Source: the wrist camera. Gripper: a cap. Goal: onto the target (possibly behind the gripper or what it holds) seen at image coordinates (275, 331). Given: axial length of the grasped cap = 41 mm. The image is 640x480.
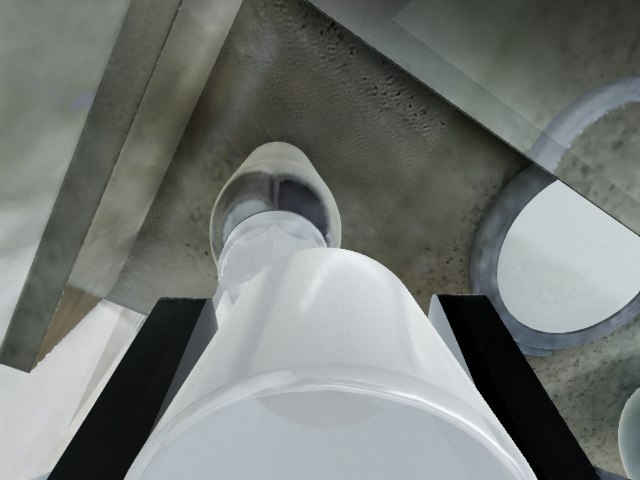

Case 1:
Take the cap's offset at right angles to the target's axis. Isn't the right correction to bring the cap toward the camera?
No

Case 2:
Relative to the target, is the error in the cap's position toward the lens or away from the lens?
Toward the lens

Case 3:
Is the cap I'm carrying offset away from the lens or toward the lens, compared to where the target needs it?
It's offset toward the lens.

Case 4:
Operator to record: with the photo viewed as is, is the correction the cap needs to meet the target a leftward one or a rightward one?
Leftward

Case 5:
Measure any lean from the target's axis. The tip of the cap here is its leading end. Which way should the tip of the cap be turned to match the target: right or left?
Left

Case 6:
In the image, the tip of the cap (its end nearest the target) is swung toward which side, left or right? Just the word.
right

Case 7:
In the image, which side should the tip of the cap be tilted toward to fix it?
Left

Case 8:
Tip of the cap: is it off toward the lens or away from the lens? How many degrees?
Away from the lens, 10.4°

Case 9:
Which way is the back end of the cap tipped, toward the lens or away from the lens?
Toward the lens

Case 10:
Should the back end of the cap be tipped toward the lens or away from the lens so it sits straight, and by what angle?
Away from the lens, 10.4°
